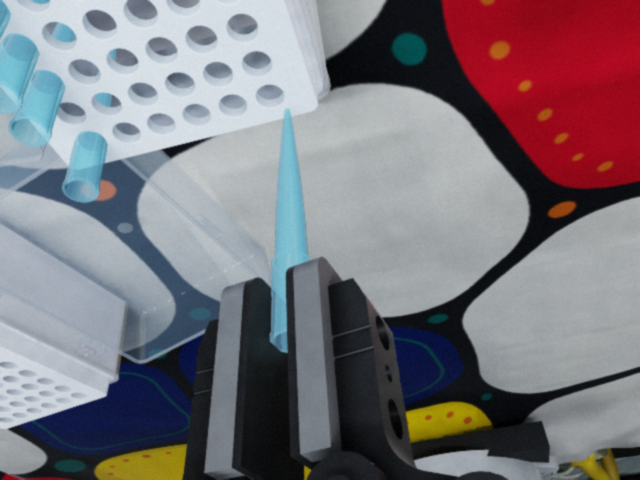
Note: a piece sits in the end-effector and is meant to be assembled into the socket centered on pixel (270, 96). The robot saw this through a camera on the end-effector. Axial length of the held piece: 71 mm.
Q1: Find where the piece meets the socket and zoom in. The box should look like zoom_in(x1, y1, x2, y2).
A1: zoom_in(230, 50, 380, 200)
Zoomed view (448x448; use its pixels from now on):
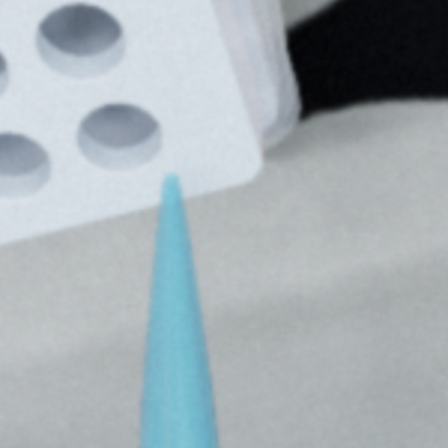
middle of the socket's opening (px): [119, 140]
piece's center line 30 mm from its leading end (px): [177, 415]
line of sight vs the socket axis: 38 deg
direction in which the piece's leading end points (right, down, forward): [-0.05, -0.77, 0.64]
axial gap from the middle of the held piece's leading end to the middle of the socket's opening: 3.3 mm
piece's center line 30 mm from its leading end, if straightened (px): [183, 422]
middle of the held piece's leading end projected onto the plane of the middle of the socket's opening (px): [169, 156]
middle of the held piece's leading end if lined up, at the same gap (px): [120, 163]
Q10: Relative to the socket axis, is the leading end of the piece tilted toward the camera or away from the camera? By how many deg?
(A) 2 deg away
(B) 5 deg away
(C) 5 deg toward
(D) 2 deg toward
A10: A
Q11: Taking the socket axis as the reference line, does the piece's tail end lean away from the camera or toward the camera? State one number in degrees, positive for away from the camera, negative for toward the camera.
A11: -2
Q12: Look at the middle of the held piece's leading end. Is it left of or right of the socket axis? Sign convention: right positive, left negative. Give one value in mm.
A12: +4.5
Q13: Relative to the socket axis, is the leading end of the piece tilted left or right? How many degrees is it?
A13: right, 1 deg
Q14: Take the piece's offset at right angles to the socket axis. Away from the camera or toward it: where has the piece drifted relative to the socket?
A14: Away from it
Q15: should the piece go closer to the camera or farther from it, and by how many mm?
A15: closer to the camera, 2.0 mm
